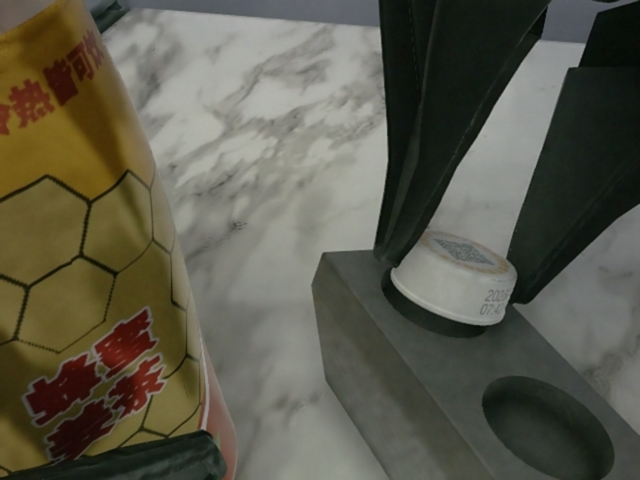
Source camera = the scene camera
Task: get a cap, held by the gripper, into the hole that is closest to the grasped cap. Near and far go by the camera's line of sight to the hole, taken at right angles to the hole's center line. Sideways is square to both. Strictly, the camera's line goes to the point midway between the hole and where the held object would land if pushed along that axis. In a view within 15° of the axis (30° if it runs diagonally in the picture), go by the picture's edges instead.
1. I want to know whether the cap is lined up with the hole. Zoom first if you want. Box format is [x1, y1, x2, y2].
[330, 190, 520, 380]
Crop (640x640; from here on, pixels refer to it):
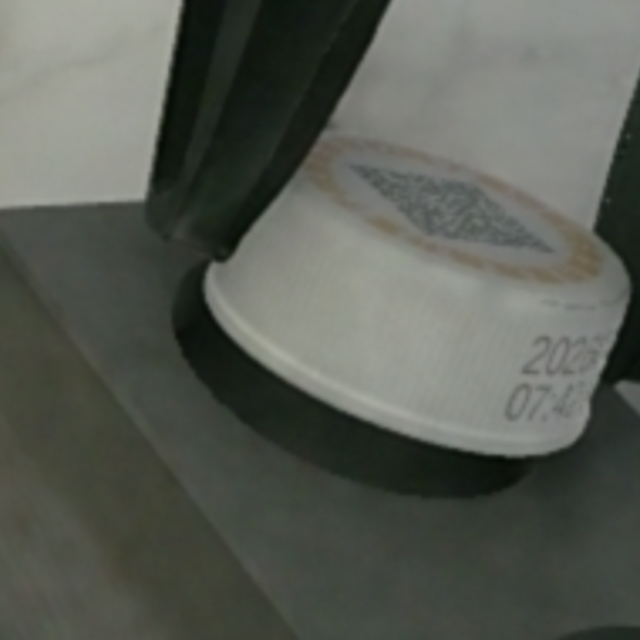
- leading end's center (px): [391, 352]
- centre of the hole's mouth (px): [358, 364]
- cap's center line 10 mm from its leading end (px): [437, 238]
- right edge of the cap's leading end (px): [581, 431]
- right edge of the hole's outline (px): [543, 451]
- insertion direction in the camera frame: [-0.28, 0.81, 0.51]
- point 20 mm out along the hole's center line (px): [453, 159]
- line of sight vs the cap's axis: 70°
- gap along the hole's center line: 4.5 mm
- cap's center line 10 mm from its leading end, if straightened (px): [439, 249]
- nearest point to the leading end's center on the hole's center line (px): [379, 320]
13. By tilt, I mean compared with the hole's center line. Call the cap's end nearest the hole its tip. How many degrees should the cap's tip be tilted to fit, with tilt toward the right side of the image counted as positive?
-3°
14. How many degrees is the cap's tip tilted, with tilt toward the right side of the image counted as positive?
3°
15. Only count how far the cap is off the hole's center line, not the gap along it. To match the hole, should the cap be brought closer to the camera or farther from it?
Farther
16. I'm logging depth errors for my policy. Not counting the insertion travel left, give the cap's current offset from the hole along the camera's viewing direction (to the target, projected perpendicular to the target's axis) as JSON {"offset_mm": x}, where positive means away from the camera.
{"offset_mm": -3.7}
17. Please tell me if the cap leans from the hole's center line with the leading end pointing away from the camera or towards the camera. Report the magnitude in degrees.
towards, 11°
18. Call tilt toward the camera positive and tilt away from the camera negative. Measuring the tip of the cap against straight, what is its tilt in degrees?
+11°
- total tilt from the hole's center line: 11°
